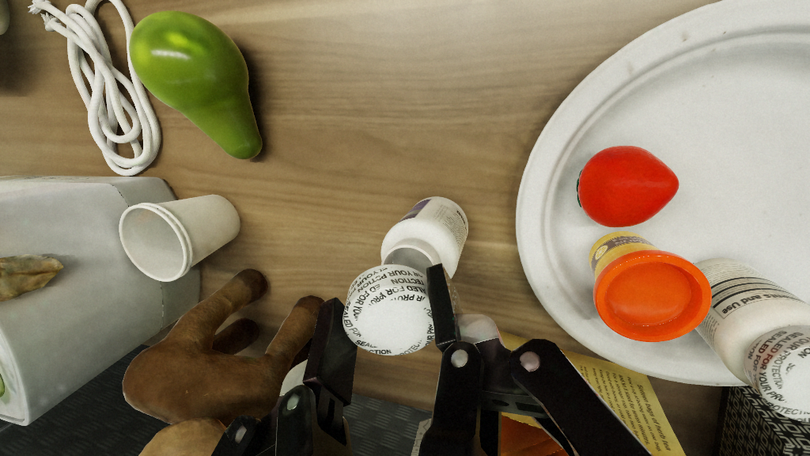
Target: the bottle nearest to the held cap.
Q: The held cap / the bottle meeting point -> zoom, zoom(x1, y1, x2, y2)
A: zoom(300, 190, 480, 370)
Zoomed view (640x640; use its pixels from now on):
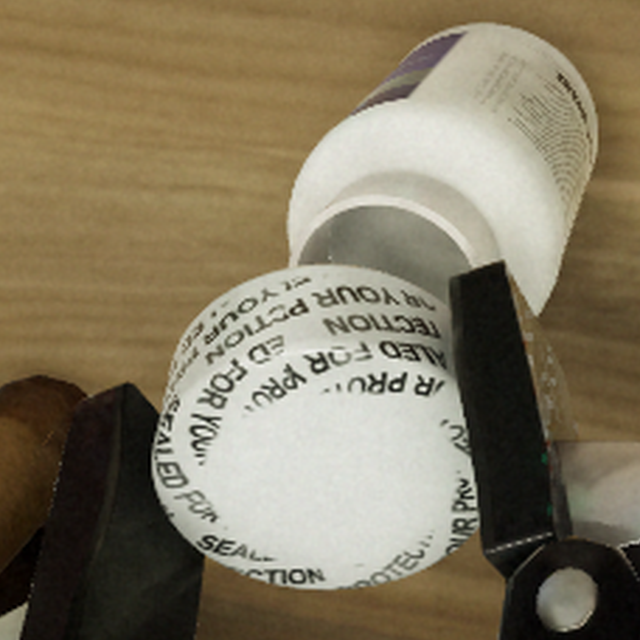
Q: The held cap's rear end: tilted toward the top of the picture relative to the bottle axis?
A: No
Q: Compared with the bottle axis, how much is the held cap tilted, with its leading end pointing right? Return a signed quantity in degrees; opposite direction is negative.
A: -17
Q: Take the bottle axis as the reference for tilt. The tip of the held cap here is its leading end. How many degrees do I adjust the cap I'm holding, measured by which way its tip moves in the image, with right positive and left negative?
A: 17°
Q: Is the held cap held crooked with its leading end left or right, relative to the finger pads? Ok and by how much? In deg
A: Left, 2°
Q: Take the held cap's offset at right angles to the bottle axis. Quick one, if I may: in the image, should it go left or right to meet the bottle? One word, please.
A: left
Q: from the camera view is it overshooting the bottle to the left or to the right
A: to the right
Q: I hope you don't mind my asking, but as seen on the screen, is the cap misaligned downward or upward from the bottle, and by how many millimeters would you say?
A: Upward, 4.1 mm
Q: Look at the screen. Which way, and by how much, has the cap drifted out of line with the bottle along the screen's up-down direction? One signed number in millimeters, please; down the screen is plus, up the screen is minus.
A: -4.1 mm
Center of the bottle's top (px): (386, 294)
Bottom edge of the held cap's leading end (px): (328, 485)
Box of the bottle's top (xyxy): [287, 195, 491, 387]
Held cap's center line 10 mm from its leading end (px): (325, 439)
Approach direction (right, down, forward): [0.28, -0.31, 0.91]
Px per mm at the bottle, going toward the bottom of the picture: 6.1
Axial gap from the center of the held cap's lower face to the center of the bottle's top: 32.6 mm
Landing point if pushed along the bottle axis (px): (394, 269)
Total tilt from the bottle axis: 22°
